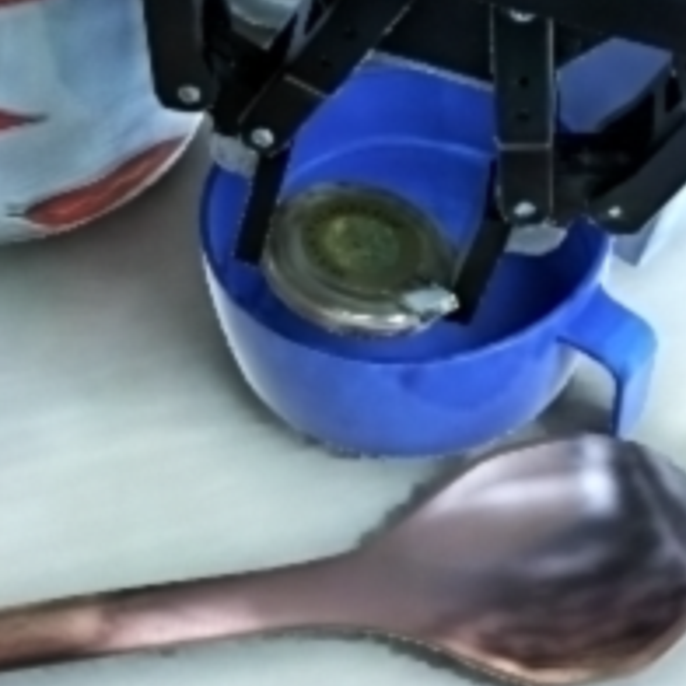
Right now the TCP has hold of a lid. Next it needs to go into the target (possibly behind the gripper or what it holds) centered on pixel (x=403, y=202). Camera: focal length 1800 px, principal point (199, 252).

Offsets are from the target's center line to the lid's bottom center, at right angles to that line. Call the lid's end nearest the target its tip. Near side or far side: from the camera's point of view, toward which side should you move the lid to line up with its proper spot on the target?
Far side
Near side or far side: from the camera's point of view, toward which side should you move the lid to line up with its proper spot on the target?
Far side
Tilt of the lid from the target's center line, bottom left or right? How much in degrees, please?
Left, 14°
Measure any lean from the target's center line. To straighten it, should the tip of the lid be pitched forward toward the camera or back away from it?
The tip should be pitched back away from the camera.
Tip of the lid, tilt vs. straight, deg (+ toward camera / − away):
4°
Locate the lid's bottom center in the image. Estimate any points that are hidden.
(357, 264)
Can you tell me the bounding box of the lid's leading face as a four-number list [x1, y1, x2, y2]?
[257, 194, 455, 340]
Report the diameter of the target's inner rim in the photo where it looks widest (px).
394 px
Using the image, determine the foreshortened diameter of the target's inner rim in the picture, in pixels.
286 px
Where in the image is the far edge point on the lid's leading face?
(354, 195)
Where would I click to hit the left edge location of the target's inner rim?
(207, 209)
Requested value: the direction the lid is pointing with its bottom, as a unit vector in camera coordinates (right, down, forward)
[-0.15, 0.70, 0.70]
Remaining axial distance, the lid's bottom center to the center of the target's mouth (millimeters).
14.4 mm
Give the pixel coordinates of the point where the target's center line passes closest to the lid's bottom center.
(403, 163)
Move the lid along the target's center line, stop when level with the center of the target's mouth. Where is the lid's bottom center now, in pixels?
(359, 303)
